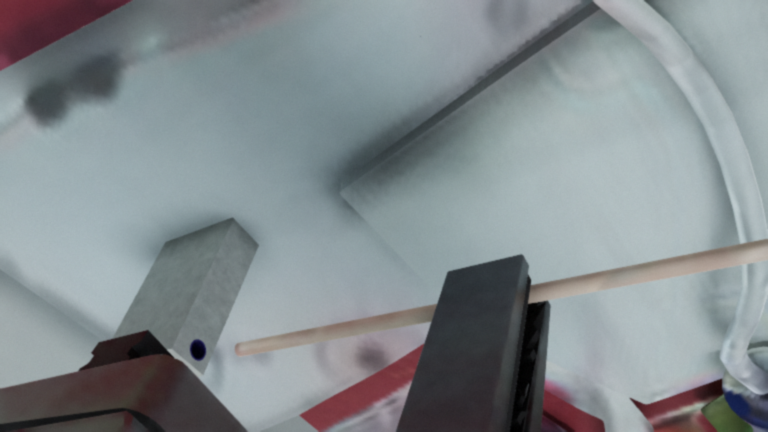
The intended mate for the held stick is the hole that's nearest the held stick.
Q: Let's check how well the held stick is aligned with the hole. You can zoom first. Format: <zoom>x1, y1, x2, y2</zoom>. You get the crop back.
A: <zoom>160, 242, 350, 432</zoom>
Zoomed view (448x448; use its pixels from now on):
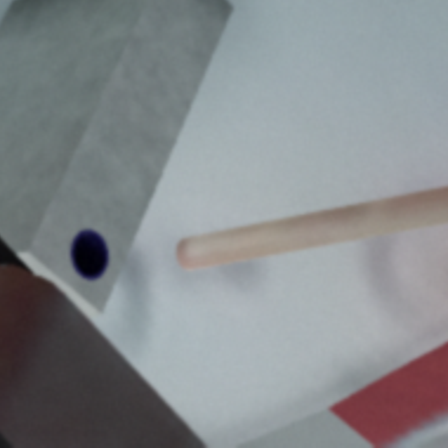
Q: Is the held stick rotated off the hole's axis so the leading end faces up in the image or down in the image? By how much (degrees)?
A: 1° up
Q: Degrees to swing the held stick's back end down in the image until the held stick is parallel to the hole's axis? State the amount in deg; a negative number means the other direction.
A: -1
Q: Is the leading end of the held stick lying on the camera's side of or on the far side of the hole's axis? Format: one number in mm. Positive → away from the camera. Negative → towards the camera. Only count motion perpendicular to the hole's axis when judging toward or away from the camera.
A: 0
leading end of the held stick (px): (185, 254)
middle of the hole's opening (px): (89, 254)
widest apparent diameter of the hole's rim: 42 px
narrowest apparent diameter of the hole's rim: 31 px
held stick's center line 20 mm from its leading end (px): (307, 231)
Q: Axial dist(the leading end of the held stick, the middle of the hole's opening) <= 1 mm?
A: no
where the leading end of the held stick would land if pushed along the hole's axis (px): (94, 273)
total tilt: 1°
